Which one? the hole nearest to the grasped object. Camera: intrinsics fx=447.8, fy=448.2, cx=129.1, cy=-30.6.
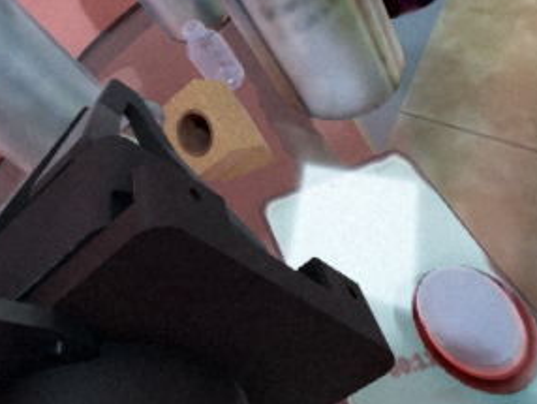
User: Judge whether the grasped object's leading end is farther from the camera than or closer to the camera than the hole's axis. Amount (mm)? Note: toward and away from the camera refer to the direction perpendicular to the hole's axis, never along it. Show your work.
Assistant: Leading end at [149, 121], hole at [194, 132]
Gap along the axis ≈ 35.4 mm
Pushed straight in, it lands at [196, 118]
Its miss has a component of 4.2 px closer to the camera
Scale that way ≈ 1.64 px/mm
Offset = 4.2 / 1.64 = 2.6 mm
Answer: Closer, 2.6 mm

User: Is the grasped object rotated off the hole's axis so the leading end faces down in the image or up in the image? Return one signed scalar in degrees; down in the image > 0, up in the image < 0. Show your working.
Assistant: Leading end at [149, 121]
10 mm back along its center line: [135, 117]
If it were straight, that would be at [134, 123]
The difference has a component of 5.8 px up in the image
At about 2.47 px/mm, that's 5.8 / 2.47 = 2.3 mm
Its tail end leans asin(2.3 / 10) = 13° that way, so its leading end points down in the image
Answer: 13

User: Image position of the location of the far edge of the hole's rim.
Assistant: [179, 134]

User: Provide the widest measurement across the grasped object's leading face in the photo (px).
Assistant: 39 px

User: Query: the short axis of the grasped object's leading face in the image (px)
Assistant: 29 px

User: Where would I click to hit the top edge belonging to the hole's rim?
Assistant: [191, 112]

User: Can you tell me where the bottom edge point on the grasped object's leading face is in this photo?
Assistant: [148, 141]

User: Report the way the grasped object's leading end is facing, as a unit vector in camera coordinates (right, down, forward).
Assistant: [0.62, 0.43, 0.65]
